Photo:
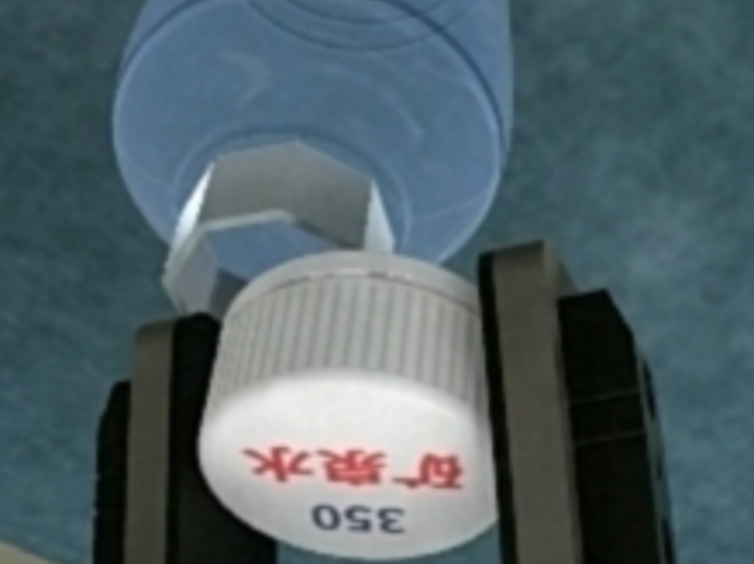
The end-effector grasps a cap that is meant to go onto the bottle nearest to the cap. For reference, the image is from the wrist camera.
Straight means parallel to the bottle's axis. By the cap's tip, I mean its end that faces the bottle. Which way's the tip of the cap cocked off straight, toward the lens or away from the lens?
Toward
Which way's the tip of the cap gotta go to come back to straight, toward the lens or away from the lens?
Away
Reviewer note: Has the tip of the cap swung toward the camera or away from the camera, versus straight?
The tip has swung 3° toward the camera.
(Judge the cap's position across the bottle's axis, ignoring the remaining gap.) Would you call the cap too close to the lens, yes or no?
Yes
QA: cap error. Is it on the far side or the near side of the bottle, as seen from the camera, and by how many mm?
Near side, 6 mm
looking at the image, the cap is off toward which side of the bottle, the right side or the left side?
the right side
